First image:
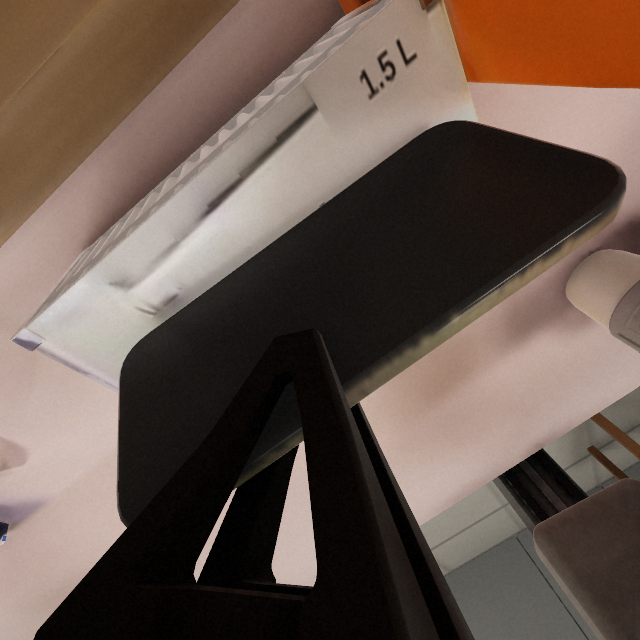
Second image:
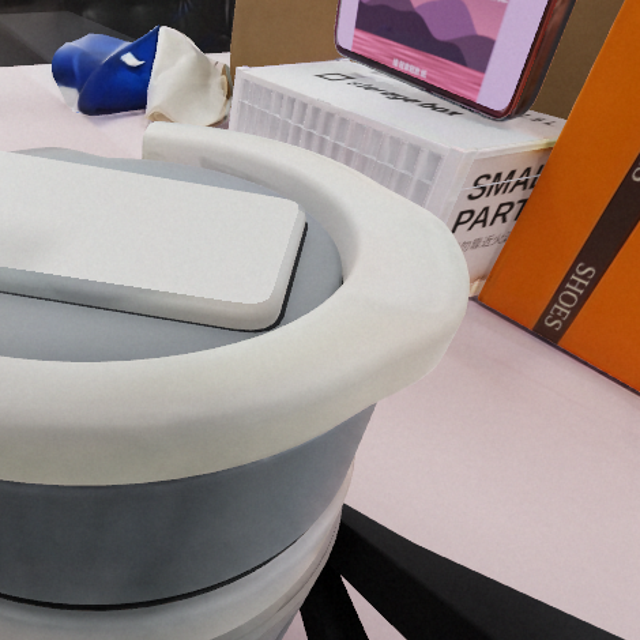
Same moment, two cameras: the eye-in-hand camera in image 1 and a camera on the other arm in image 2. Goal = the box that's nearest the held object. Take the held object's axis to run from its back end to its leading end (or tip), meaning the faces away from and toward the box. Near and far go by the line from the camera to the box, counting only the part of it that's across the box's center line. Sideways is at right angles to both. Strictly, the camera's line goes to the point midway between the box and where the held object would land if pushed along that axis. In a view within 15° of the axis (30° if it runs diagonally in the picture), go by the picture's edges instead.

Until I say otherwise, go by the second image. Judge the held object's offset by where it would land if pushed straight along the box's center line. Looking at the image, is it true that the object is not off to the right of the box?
No
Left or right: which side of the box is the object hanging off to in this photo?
right
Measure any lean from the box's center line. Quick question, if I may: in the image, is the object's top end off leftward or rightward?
It is off 5° leftward.
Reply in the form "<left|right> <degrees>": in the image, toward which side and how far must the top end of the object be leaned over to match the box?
right 5
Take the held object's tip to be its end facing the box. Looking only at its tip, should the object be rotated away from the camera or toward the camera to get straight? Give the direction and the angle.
Toward the camera, 9°
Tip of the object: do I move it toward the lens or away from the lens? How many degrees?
Toward the lens, 9°
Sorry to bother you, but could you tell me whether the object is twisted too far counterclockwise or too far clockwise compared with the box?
Clockwise
